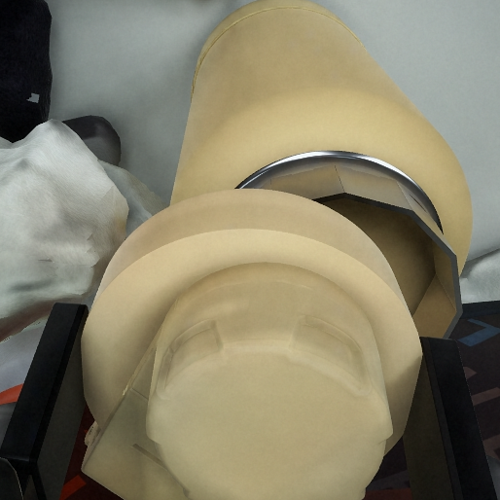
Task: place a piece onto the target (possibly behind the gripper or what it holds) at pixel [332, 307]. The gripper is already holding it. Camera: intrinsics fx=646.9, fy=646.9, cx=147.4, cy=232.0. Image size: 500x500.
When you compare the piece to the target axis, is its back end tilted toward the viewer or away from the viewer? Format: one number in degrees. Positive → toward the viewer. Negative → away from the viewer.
0

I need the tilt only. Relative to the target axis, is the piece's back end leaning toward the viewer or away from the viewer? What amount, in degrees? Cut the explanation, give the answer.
0°

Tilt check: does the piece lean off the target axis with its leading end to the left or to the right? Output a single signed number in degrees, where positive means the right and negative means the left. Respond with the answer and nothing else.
1

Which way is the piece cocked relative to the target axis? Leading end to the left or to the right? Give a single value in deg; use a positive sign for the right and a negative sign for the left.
1

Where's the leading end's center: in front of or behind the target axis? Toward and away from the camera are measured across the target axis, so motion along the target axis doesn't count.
in front

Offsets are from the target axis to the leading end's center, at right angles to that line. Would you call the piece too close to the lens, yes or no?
Yes

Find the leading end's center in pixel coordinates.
[244, 326]

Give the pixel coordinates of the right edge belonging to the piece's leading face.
[403, 311]

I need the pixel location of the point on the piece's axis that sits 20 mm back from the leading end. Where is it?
[243, 382]

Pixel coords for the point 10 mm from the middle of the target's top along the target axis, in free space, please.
[337, 330]

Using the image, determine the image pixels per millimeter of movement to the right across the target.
4.1

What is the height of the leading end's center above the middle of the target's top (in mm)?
17 mm

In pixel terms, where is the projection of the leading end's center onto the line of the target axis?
[342, 348]

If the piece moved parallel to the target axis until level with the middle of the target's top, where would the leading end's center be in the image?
[243, 287]
